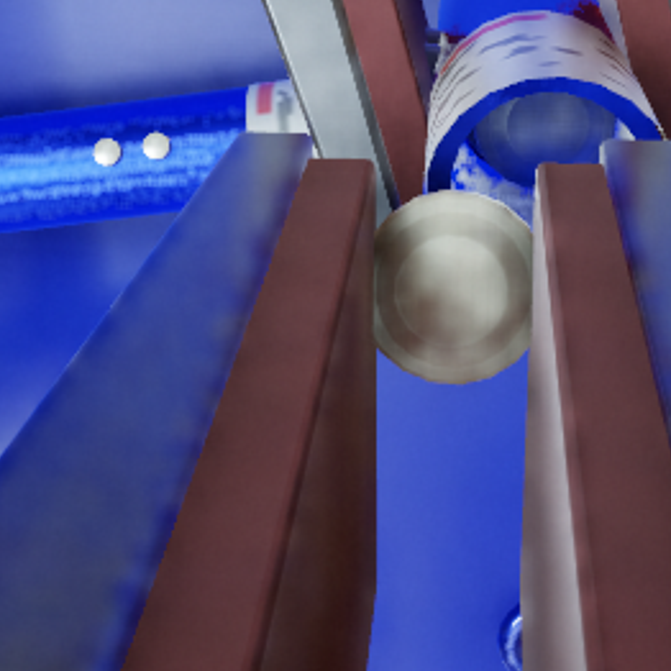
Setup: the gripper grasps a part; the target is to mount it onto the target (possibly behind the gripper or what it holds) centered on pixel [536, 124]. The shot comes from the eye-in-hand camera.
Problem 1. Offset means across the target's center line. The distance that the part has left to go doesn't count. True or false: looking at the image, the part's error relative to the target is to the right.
False
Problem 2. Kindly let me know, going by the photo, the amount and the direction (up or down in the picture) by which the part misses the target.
Down, 2 mm
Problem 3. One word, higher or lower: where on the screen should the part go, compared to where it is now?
higher
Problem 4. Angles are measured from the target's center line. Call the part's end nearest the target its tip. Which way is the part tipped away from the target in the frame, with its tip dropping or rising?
dropping
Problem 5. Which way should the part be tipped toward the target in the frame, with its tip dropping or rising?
rising
